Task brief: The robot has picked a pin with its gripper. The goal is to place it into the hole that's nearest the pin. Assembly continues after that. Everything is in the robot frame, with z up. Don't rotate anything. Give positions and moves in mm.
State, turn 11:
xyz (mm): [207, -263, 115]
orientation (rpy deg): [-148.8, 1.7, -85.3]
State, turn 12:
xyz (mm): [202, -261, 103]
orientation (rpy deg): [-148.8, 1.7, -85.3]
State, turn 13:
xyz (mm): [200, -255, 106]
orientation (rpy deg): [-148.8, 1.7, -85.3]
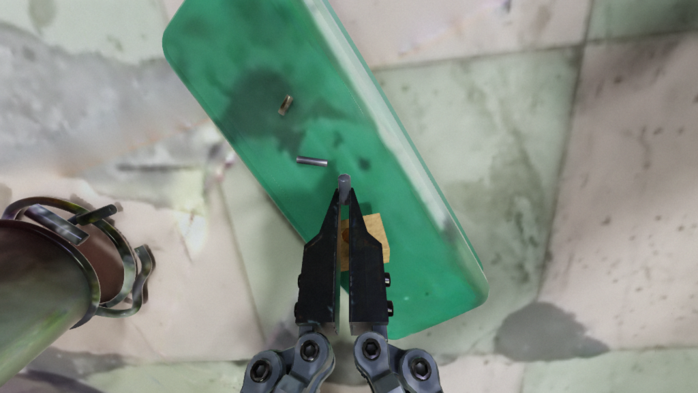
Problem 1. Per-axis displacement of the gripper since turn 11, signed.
[-7, 8, -9]
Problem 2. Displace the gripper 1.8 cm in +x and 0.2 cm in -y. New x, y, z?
[218, -257, 106]
